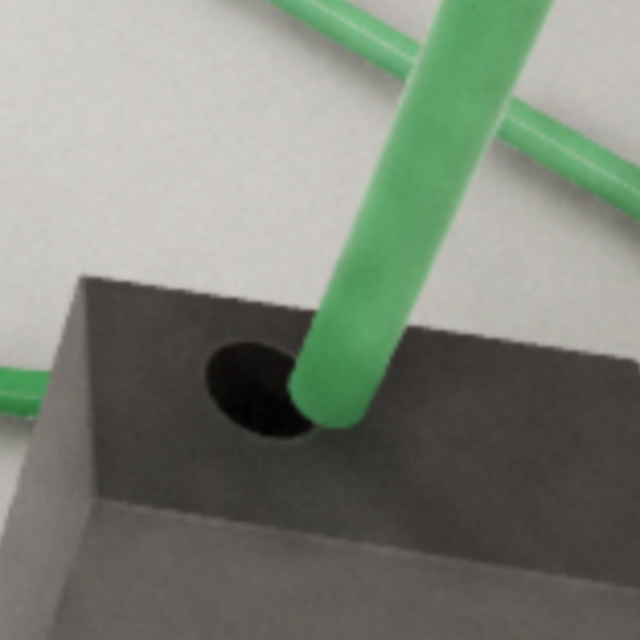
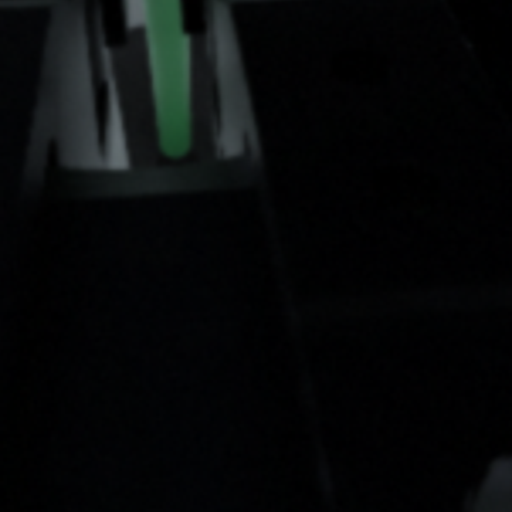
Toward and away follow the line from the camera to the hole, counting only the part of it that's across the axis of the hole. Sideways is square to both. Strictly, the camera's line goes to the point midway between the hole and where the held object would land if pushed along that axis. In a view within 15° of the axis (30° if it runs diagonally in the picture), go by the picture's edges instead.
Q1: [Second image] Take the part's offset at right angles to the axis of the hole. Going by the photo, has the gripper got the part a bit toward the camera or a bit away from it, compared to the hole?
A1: A bit away from the camera, 5.6 mm.
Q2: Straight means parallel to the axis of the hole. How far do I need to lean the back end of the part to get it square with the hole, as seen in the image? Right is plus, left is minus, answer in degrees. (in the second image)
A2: -5°
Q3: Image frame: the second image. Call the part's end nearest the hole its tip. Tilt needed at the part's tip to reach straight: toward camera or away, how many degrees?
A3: Toward, 6°
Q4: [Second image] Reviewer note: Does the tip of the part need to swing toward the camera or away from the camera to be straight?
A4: The tip needs to swing 6° toward the camera.
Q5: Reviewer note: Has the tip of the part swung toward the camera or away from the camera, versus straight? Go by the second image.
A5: The tip has swung 6° away from the camera.
